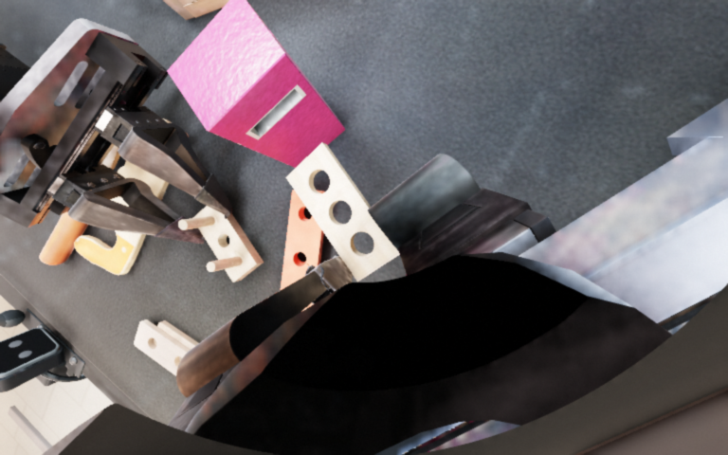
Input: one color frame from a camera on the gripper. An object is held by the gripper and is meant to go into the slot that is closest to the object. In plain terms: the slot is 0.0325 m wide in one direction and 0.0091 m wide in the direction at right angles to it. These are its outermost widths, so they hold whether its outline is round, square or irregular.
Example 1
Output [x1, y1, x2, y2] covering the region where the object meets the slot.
[150, 30, 450, 330]
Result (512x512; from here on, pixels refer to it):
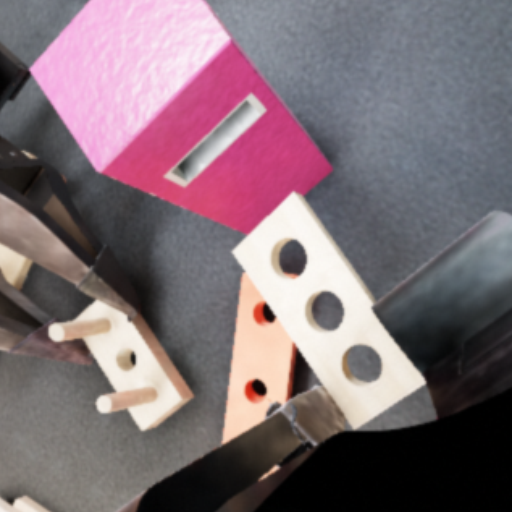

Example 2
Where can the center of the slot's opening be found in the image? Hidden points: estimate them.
(215, 143)

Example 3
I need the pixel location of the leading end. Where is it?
(265, 223)

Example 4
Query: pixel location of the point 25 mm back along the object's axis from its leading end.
(310, 287)

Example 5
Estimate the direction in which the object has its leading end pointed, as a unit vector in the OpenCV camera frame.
[-0.57, -0.82, 0.06]

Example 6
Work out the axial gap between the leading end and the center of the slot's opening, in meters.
0.0293

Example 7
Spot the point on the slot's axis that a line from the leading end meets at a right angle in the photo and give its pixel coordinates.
(267, 216)

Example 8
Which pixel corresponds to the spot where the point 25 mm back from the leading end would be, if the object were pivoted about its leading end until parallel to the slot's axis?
(310, 286)

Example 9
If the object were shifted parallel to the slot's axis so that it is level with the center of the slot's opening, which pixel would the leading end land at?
(215, 151)

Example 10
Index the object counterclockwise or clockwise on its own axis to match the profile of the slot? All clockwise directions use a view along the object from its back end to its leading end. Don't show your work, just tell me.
clockwise

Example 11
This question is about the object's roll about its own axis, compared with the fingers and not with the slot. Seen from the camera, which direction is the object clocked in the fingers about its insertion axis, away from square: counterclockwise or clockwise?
counterclockwise

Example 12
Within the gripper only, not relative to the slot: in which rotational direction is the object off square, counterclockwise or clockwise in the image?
Counterclockwise

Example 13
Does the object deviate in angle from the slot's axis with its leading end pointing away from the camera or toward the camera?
toward

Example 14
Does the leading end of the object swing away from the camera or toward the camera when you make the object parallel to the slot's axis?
away

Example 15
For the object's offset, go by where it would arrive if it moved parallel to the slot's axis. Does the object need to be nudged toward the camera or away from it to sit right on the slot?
Toward it

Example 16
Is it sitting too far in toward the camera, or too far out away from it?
Too far out away from it

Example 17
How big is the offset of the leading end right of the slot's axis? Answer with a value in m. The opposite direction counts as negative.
-0.0017

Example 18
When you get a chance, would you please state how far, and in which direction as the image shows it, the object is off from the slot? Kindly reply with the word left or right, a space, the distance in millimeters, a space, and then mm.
left 1.7 mm
